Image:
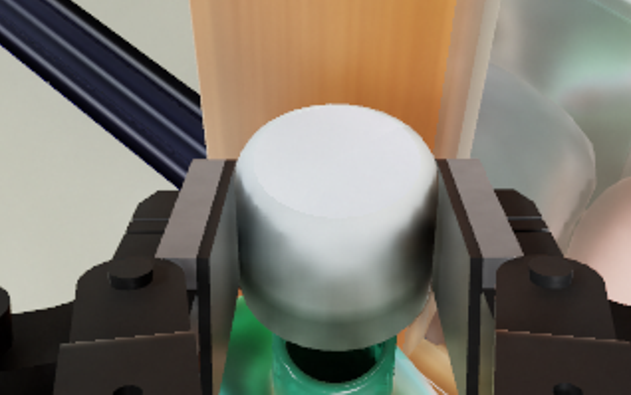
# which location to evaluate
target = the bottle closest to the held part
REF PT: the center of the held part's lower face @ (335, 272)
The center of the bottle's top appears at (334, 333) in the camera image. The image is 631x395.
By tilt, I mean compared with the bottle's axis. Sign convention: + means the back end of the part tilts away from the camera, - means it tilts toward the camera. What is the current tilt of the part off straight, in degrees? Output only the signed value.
+14
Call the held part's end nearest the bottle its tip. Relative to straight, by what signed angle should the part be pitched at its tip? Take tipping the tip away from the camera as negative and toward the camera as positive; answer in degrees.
-14°
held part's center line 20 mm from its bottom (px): (336, 178)
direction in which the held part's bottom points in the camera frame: [-0.01, 0.85, 0.52]
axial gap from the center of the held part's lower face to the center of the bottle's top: 21.3 mm
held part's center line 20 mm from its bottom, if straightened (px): (338, 203)
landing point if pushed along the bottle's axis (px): (333, 332)
